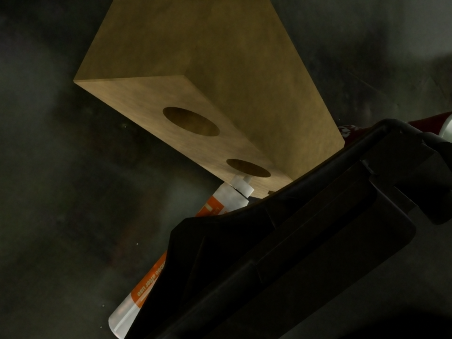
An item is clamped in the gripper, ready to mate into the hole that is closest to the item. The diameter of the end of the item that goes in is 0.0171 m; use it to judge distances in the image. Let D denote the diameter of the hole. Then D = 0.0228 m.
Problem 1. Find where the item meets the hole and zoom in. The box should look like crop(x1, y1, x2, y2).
crop(190, 140, 310, 260)
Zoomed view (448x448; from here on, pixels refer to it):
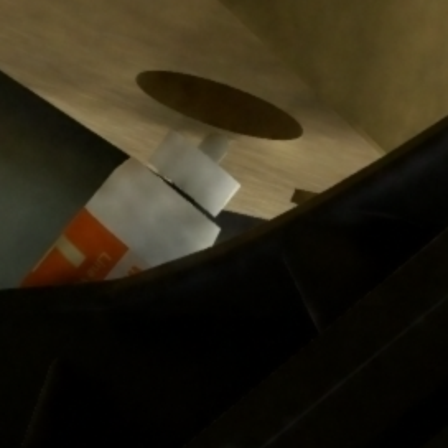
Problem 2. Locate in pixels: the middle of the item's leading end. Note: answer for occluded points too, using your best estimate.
x=224, y=134
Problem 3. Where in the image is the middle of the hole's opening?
x=218, y=106
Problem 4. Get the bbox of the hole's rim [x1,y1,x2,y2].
[136, 70, 303, 140]
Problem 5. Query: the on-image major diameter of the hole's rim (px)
176 px
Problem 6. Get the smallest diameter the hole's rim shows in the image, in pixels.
43 px
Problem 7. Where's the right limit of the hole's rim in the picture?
x=302, y=134
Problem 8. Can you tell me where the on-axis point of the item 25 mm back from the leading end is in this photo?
x=108, y=274
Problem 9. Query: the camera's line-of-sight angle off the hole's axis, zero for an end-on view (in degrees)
76 degrees
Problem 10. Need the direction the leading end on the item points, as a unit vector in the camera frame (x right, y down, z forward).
[0.64, -0.77, 0.03]
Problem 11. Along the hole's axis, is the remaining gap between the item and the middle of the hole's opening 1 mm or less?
yes
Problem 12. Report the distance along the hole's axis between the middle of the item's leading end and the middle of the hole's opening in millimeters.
0.8 mm
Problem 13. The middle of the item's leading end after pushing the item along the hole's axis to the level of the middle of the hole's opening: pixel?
x=226, y=129
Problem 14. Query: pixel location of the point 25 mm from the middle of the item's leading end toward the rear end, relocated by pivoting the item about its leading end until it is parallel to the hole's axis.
x=166, y=307
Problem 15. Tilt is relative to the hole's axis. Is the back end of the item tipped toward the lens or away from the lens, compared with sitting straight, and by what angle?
Away from the lens, 9°
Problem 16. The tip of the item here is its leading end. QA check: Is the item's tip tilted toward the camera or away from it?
The tip is tilted 9° toward the camera.
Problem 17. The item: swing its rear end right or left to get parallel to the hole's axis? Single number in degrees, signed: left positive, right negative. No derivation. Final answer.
-21
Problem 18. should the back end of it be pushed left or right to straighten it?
right
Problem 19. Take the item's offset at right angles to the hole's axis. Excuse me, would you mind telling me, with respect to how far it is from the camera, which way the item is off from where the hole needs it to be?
Too far from the camera
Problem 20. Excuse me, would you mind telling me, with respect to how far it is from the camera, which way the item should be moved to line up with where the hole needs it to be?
Nearer the camera
